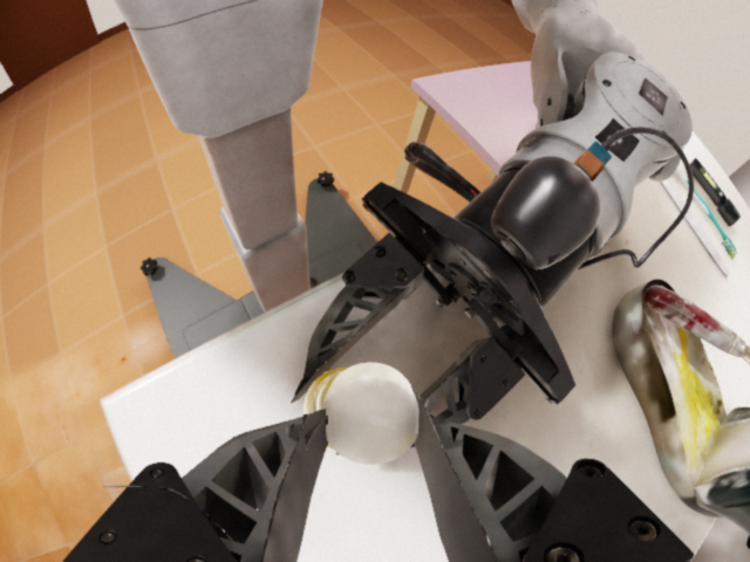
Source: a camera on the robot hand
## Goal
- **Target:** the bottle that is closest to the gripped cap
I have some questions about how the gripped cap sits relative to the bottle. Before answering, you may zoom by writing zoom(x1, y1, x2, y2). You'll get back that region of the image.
zoom(320, 320, 470, 470)
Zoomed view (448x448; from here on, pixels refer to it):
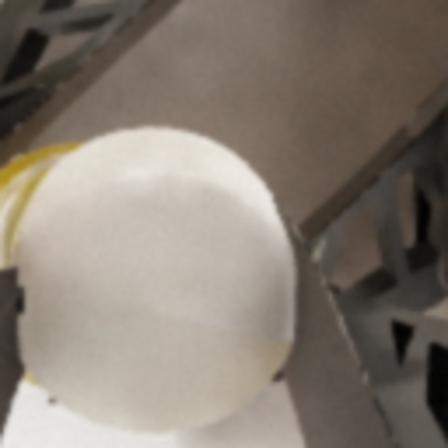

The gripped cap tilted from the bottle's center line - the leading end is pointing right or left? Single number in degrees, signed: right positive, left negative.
5

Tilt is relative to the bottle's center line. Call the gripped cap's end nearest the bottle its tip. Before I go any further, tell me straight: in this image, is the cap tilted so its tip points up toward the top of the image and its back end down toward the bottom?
Yes

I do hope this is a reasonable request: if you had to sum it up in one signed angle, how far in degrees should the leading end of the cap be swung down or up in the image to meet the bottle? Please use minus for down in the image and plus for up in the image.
-24°
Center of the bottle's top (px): (102, 260)
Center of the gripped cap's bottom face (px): (151, 255)
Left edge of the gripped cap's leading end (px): (17, 247)
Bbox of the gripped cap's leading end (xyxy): [17, 127, 283, 372]
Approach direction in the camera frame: [-0.13, 0.39, 0.91]
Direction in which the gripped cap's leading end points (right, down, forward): [-0.03, -0.01, 1.00]
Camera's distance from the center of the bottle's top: 13.7 cm
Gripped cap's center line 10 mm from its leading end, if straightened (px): (162, 249)
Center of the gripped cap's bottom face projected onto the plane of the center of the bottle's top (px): (139, 260)
